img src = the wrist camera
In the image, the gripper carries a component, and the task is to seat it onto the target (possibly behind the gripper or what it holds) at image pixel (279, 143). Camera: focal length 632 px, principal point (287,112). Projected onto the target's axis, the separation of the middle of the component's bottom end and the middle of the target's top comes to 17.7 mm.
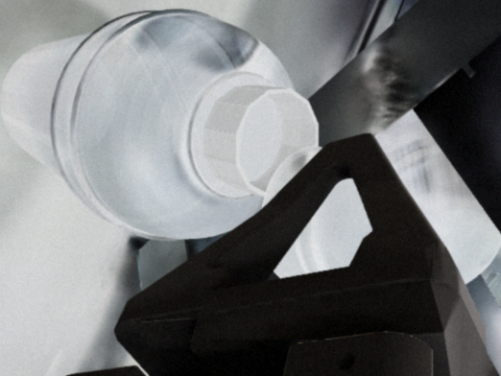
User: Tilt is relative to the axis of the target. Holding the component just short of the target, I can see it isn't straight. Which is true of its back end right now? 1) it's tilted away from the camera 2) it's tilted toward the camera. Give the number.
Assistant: 1
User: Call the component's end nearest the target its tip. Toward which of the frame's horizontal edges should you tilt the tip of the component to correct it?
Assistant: Toward the top edge
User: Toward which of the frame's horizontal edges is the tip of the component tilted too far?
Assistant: Toward the bottom edge
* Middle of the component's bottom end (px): (311,215)
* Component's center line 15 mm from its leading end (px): (349,222)
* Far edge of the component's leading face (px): (353,223)
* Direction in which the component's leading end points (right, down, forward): [-0.71, -0.03, 0.70]
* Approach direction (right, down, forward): [-0.66, -0.09, 0.75]
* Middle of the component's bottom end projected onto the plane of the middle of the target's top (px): (273,203)
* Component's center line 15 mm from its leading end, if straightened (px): (346,226)
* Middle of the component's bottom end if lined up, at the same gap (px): (317,150)
